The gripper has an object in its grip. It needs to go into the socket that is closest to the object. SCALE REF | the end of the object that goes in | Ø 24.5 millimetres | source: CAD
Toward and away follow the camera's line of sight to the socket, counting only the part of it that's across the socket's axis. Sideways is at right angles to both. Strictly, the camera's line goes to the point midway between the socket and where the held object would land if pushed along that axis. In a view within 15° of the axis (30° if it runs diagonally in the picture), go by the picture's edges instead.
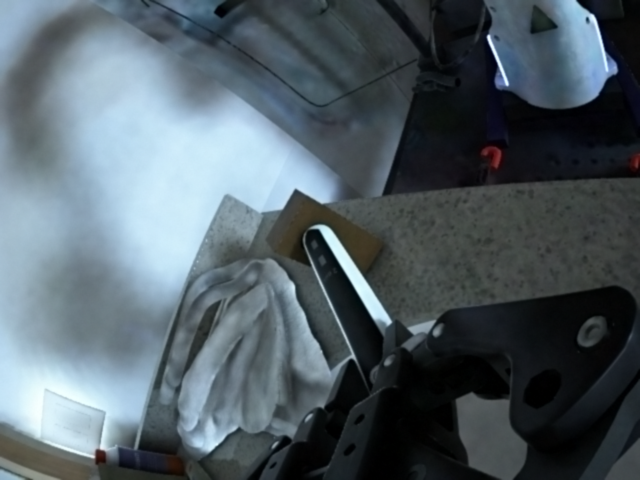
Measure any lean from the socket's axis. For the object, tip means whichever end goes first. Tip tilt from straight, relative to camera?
2° away from the camera.
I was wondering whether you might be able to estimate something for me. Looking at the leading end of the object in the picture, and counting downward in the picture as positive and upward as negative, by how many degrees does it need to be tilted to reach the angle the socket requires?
+12°
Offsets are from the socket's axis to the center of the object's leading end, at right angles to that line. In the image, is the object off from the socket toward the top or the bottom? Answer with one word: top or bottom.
top
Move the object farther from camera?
Yes
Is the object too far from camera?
No
